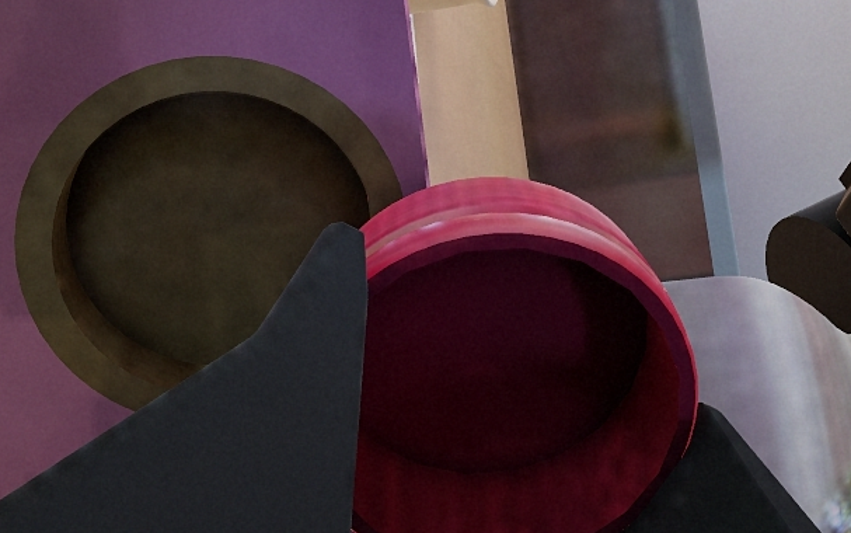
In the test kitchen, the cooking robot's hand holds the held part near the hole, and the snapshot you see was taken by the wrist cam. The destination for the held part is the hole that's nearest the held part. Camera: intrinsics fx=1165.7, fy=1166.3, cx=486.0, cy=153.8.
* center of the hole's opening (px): (217, 247)
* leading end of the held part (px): (484, 328)
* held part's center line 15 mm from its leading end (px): (496, 400)
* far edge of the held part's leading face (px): (502, 467)
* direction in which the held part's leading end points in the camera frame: [-0.08, -0.36, 0.93]
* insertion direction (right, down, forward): [-0.17, -0.21, 0.96]
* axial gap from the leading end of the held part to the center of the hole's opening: 27.6 mm
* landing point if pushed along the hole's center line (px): (451, 258)
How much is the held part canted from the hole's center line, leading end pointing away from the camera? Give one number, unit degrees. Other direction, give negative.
-8
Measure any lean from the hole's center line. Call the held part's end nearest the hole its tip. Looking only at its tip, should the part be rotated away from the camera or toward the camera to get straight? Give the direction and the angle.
Away from the camera, 8°
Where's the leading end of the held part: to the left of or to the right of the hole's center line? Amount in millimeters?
right, 31.0 mm
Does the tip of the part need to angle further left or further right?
Further left
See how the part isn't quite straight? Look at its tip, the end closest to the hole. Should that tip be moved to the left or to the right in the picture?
Left
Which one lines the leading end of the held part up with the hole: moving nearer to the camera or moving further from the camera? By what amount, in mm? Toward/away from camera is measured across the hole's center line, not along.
nearer, 7.2 mm
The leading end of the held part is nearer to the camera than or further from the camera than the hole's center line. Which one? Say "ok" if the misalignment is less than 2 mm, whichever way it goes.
further
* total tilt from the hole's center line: 10 degrees
